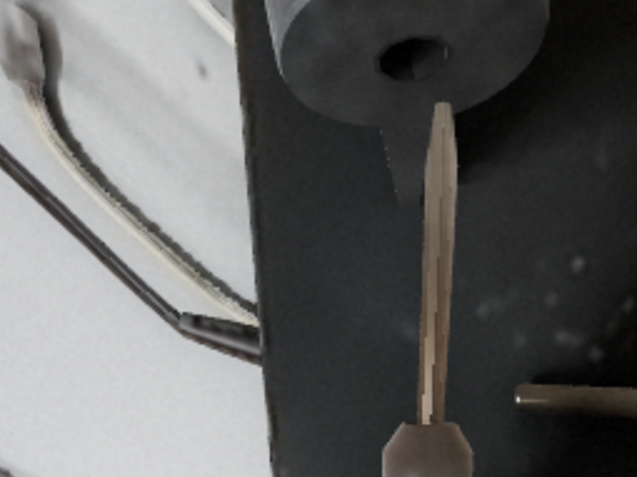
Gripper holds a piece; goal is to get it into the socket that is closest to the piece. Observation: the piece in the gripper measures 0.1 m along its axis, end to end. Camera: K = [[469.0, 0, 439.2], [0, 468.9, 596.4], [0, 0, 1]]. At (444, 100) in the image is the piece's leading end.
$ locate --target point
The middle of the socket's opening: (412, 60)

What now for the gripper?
Tilt the piece's rear end 10 deg to the right, pivoting on its leading end. Shift the piece 3.1 mm to the left and 1.7 mm nearer to the camera. Then slide it straight in.
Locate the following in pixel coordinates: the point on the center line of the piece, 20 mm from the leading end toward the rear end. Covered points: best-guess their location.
(436, 299)
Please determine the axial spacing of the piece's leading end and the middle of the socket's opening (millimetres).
3.2
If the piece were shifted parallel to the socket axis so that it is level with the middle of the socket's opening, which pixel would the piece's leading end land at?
(440, 63)
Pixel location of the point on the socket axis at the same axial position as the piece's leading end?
(417, 97)
